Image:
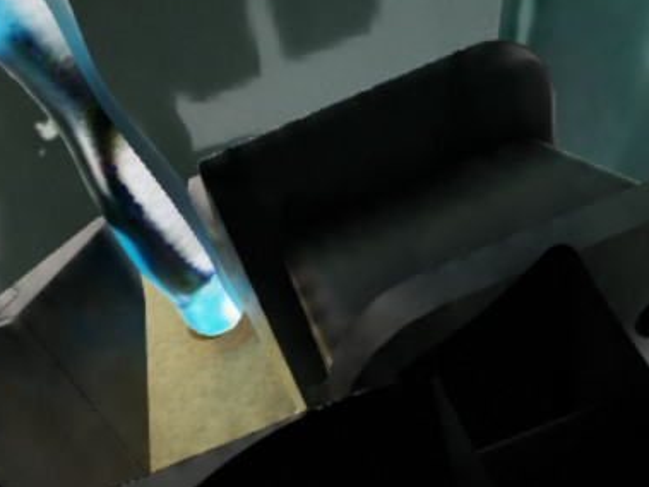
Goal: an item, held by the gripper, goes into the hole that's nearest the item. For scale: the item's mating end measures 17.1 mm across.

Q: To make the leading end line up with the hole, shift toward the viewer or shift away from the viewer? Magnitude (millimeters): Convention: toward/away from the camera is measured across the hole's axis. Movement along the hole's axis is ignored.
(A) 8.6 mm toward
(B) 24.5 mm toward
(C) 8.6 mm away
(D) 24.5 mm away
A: C
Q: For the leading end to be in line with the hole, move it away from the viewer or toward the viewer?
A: Away
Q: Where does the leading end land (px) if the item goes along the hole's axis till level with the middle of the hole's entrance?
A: (228, 331)
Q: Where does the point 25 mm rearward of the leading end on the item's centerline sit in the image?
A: (184, 260)
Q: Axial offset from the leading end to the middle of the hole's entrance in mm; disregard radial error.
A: 6.5 mm
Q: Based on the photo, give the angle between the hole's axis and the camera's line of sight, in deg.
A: 57
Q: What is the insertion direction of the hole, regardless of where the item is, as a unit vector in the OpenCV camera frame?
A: [0.35, 0.79, 0.50]
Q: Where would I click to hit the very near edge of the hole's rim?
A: (223, 334)
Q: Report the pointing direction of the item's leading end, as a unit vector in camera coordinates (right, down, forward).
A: [0.28, 0.56, 0.78]
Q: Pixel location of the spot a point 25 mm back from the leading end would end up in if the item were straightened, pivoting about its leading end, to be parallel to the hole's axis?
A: (180, 238)
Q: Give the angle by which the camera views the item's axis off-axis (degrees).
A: 37
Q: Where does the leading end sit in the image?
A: (219, 314)
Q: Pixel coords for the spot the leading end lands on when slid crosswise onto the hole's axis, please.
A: (206, 302)
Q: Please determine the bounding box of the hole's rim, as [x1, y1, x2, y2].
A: [187, 299, 243, 340]
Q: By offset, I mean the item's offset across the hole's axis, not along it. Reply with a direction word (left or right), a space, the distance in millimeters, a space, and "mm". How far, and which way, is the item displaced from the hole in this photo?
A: right 1.7 mm
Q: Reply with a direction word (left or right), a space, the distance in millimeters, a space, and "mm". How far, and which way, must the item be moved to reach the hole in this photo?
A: left 1.7 mm
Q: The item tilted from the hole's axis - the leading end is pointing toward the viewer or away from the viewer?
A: Away
